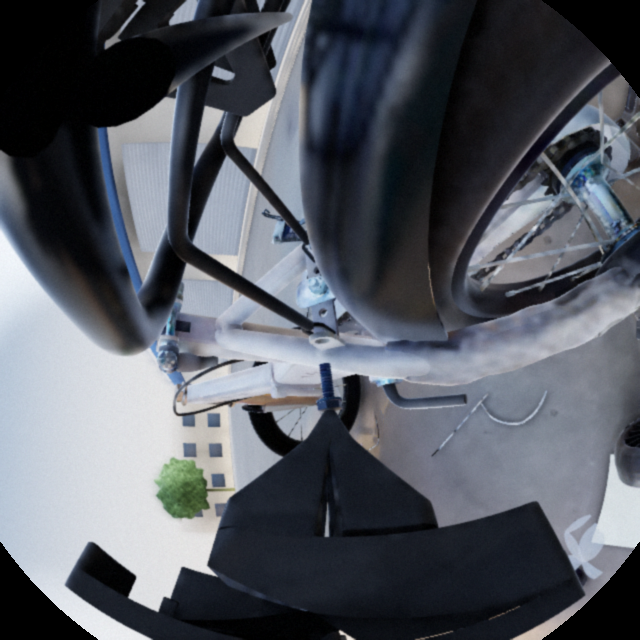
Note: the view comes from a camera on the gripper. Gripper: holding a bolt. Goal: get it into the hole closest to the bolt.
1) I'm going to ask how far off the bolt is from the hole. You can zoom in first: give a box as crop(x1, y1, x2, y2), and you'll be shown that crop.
crop(270, 300, 390, 420)
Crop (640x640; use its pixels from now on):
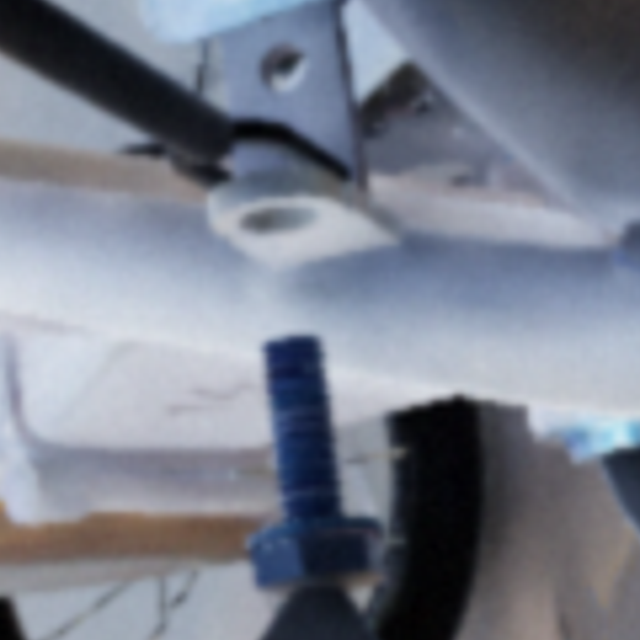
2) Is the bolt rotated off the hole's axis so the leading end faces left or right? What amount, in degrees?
left, 1°
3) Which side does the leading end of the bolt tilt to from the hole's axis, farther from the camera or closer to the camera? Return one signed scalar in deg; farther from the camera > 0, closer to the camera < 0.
5
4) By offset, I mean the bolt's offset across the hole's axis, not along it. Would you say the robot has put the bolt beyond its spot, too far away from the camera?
Yes
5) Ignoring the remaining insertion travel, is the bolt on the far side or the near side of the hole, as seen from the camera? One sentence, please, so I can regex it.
It is on the far side.
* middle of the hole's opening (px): (279, 219)
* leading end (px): (291, 346)
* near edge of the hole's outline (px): (277, 206)
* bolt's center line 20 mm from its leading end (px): (319, 565)
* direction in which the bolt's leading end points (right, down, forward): [-0.11, -0.87, 0.48]
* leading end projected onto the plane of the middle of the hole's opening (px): (279, 230)
